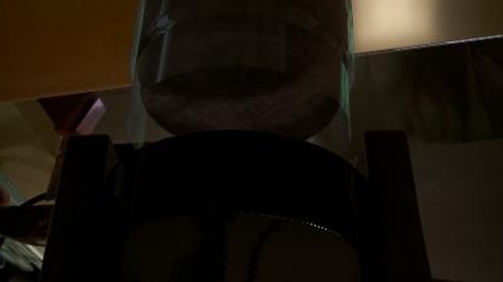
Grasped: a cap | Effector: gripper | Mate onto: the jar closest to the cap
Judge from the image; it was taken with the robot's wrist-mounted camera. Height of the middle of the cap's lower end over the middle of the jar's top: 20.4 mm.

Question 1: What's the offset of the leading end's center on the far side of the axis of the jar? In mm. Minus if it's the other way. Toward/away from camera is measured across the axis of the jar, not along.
+2.1
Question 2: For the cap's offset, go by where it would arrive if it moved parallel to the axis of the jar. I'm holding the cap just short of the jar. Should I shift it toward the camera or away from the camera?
I should shift it toward the camera.
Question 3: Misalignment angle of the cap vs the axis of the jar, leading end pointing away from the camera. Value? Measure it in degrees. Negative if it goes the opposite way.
0
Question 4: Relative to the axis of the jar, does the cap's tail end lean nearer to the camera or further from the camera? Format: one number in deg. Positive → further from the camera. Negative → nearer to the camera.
0
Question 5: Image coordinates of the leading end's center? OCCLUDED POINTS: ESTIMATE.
(236, 203)
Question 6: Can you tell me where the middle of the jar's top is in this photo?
(239, 99)
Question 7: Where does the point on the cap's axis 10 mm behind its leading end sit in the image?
(234, 258)
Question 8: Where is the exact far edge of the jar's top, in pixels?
(237, 153)
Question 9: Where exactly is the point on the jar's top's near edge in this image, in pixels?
(242, 30)
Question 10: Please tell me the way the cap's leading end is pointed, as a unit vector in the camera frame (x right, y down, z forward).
[0.05, -0.81, 0.59]
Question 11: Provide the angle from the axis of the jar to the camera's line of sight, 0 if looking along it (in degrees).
53°
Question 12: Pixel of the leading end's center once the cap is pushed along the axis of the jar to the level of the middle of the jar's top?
(240, 105)
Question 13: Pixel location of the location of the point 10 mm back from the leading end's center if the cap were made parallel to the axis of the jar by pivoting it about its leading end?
(234, 258)
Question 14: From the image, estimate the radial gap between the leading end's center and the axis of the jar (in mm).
2.1 mm
